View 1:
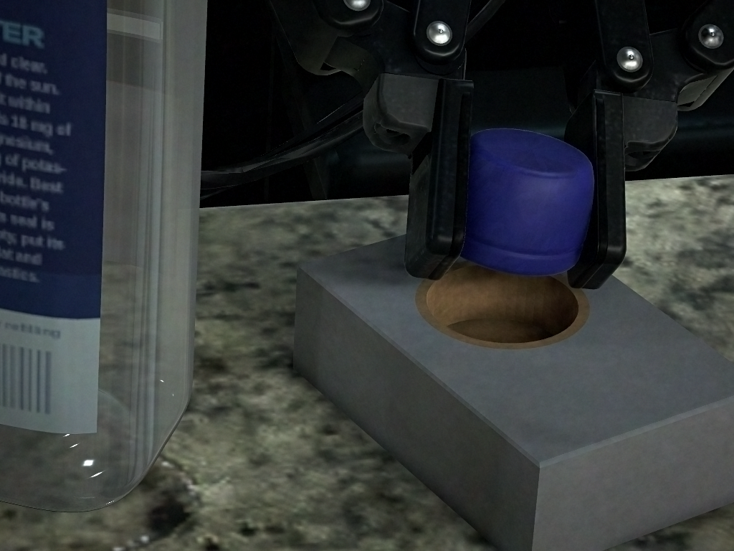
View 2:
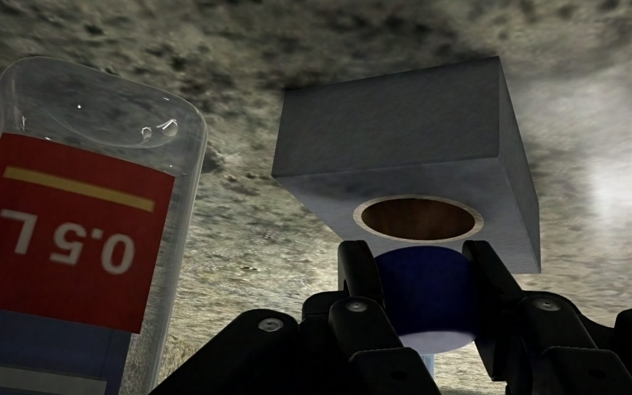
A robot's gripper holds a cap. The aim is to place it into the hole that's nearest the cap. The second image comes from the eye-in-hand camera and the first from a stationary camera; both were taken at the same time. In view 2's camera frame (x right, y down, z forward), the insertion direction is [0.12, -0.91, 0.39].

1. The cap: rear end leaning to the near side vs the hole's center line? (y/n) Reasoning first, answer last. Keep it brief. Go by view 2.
If it were straight, the cap would be seen about 73° from end-on
It's seen about 69° from end-on
Its rear end leans 73 - 69 = 4° to the near side, so its leading end points to the far side
Final answer: Yes
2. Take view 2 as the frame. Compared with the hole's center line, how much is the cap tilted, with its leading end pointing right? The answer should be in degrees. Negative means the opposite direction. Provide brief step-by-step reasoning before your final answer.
Leading end at (414, 264)
20 mm back along its center line: (422, 334)
If it were straight, that would be at (410, 335)
The difference has a component of 11.8 px right
At about 3.78 px/mm, that's 11.8 / 3.78 = 3.1 mm
Its rear end leans asin(3.1 / 20) = 9° that way, so its leading end points left
Final answer: -9
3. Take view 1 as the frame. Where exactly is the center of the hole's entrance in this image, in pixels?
(502, 302)
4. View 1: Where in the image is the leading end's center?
(507, 249)
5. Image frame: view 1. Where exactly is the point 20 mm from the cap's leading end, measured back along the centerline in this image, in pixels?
(526, 163)
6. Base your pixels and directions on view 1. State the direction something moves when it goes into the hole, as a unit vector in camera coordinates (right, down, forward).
[-0.05, 0.86, 0.51]
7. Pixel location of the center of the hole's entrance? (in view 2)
(417, 221)
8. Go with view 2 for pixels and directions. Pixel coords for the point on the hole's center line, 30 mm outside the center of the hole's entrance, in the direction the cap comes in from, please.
(411, 323)
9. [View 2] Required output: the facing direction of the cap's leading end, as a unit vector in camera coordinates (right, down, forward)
[-0.02, -0.88, 0.47]
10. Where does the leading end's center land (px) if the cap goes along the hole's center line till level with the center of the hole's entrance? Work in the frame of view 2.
(417, 221)
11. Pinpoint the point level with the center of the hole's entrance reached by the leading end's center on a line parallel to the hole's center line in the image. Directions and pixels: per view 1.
(502, 303)
